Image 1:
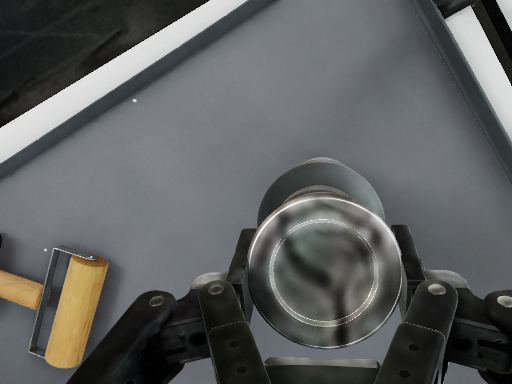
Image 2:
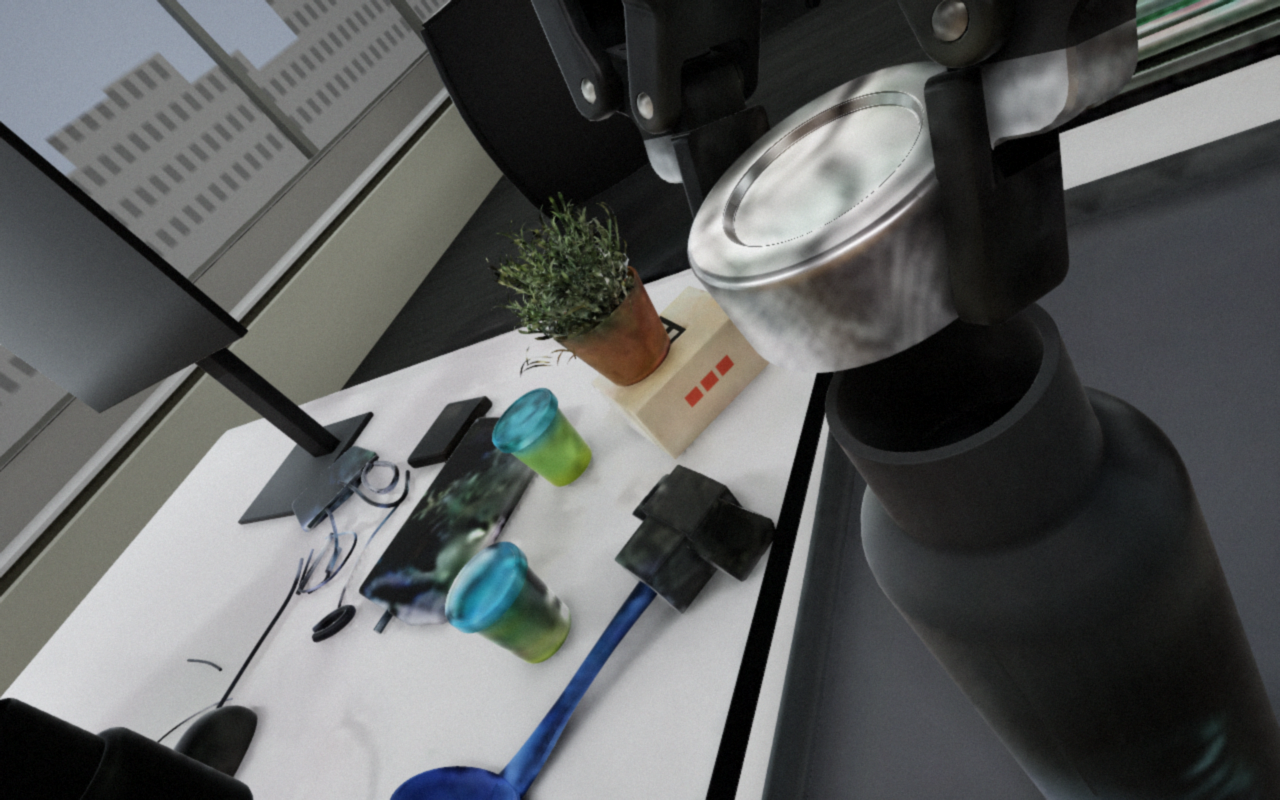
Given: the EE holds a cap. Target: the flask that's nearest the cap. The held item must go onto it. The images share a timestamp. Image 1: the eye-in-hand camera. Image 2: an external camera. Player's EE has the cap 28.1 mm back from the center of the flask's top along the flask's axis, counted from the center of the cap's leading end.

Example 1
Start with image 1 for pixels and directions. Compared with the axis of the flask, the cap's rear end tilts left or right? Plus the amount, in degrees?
0°

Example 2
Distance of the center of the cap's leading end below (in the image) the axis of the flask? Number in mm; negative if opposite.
2.5

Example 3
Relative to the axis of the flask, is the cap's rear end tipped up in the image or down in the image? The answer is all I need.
up

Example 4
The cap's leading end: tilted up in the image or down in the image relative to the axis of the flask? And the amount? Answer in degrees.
3° down

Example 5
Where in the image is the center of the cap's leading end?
(323, 260)

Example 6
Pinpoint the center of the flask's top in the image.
(318, 241)

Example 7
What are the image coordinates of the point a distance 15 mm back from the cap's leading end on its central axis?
(323, 268)

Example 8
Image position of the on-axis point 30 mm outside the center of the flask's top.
(317, 255)

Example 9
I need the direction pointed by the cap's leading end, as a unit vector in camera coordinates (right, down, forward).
[0.15, -0.04, 0.99]

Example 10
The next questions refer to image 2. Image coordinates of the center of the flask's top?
(932, 370)

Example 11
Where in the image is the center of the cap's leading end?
(874, 261)

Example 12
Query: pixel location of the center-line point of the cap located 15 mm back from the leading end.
(837, 202)

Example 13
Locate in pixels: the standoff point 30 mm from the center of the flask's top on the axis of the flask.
(871, 263)

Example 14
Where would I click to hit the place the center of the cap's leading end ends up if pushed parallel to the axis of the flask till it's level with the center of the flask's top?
(929, 360)

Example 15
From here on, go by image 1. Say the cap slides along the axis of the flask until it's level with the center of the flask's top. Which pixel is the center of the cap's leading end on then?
(323, 246)

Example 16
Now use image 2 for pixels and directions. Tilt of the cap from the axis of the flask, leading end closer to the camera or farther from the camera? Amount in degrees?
2° farther

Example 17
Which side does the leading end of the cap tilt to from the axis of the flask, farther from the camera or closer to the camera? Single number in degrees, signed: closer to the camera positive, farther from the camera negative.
-2
